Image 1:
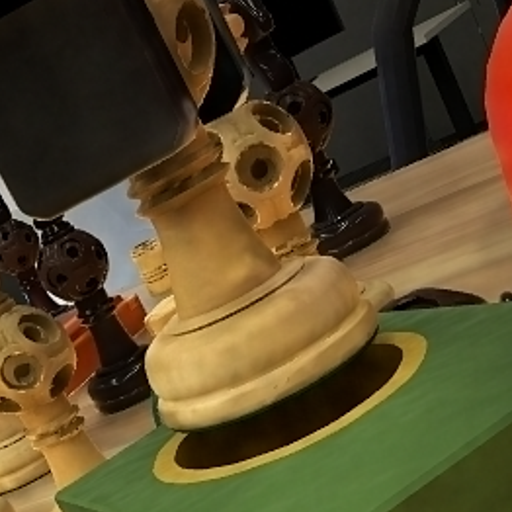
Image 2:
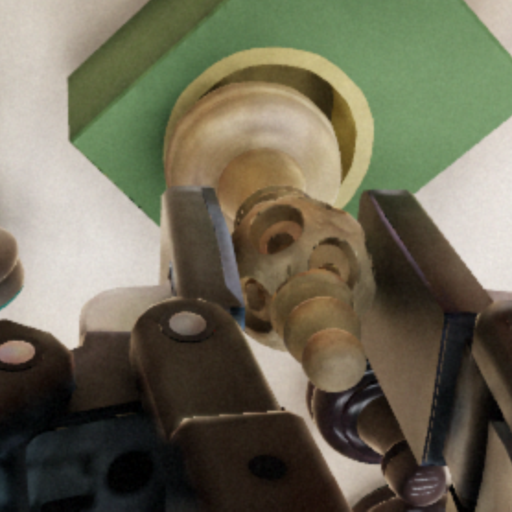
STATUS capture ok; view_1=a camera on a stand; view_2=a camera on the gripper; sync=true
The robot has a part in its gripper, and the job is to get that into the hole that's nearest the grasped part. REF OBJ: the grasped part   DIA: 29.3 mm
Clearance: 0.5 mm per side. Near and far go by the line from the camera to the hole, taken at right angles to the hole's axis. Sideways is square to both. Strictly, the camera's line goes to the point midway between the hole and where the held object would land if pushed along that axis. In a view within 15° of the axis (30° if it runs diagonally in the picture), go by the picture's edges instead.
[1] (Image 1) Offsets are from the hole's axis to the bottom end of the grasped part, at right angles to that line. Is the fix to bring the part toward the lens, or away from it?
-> Toward the lens, 4 mm.

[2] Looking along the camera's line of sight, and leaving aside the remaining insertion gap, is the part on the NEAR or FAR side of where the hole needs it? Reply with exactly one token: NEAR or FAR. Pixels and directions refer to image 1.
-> FAR
